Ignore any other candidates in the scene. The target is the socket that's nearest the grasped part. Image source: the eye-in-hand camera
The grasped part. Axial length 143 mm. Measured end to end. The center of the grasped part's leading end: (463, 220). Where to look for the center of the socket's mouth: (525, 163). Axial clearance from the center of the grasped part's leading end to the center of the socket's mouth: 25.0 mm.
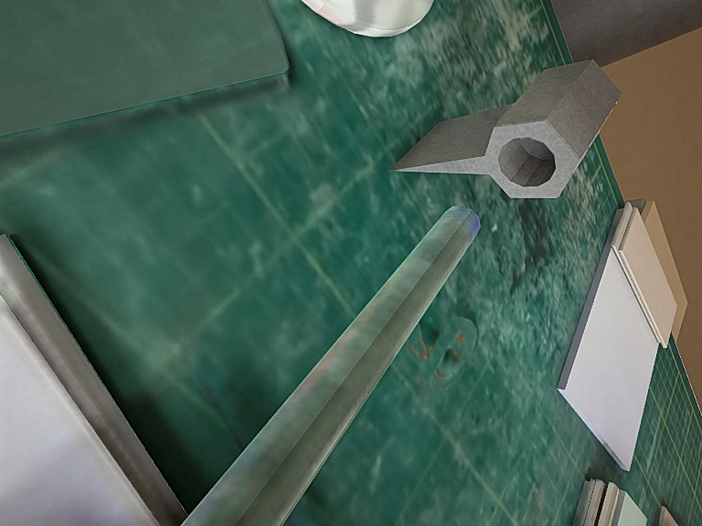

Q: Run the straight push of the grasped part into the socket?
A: No. Tilt the grasped part's tail end 13.5 deg to the far side, pivoting on its leading end. Move the grasped part 3.8 mm right and 4.5 mm to the near side. Then push it straight in.
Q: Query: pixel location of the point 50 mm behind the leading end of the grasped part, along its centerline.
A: (359, 358)
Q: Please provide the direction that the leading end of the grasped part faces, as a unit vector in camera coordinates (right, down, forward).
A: [0.54, -0.54, 0.65]
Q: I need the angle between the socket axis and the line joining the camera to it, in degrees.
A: 37.0 deg
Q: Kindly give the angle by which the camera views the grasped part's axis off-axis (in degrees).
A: 34.1 deg
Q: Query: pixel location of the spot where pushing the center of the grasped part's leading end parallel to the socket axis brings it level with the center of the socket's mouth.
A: (505, 166)
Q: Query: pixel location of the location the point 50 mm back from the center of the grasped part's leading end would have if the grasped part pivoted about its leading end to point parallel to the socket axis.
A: (340, 375)
